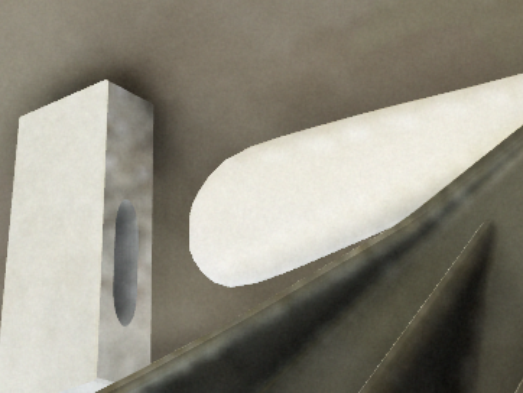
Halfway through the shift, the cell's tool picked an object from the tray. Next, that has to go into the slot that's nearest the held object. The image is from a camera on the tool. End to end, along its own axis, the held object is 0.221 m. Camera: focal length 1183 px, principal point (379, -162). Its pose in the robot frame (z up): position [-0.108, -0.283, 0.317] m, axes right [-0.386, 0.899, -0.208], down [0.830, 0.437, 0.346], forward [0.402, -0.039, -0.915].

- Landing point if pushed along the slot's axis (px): (84, 273)
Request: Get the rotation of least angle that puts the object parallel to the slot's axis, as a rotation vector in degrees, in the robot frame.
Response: [-1, -1, -1]
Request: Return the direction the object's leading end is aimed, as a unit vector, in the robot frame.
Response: [0.81, -0.59, -0.03]
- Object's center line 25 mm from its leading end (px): (321, 188)
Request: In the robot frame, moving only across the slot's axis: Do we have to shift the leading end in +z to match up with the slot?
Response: No
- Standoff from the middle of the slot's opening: 22.0 mm
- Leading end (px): (191, 234)
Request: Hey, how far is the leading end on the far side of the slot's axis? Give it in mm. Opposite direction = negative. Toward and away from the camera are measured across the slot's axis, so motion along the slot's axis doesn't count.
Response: -10.9
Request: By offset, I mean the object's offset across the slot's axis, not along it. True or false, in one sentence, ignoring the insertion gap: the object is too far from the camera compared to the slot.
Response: False, it is not too far from the camera.
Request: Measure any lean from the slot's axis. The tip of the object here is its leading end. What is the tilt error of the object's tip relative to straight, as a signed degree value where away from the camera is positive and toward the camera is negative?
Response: +2°
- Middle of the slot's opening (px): (126, 260)
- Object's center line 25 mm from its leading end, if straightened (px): (323, 186)
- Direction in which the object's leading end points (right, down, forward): [-0.83, 0.40, 0.38]
